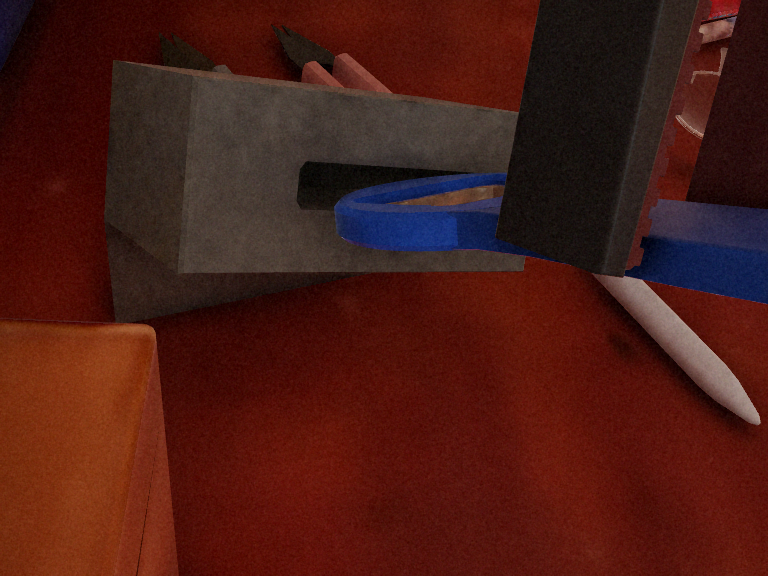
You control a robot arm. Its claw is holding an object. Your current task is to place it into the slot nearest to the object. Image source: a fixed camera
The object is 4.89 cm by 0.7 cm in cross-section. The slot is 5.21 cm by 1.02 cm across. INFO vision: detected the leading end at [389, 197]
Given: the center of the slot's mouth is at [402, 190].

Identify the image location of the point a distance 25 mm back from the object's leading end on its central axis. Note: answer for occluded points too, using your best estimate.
[459, 208]
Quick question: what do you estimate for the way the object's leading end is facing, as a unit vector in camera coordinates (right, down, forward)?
[-0.55, -0.16, 0.82]
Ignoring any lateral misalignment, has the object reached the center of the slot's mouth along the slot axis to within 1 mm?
Yes
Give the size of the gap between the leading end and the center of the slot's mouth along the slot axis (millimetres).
0.8
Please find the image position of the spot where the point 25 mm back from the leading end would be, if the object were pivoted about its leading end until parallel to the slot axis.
[455, 220]
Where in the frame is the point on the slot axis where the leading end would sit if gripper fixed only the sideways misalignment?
[404, 191]
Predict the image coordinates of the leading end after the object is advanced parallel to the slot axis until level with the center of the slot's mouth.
[387, 197]
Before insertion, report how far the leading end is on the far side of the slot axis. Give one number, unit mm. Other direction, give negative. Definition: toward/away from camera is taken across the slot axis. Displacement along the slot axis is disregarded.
-3.2
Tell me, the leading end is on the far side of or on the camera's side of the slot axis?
Camera's side
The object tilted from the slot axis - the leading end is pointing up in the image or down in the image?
Down
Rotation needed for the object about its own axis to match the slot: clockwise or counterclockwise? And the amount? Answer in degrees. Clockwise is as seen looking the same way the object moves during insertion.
11.0° clockwise
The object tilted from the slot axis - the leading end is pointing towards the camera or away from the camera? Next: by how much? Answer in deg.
0.2° towards
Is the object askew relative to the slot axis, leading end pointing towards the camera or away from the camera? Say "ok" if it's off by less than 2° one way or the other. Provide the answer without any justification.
ok
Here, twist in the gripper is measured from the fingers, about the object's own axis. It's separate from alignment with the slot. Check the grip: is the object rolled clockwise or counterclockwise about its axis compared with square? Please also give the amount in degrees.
17.0° counterclockwise
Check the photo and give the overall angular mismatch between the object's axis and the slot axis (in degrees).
5.9
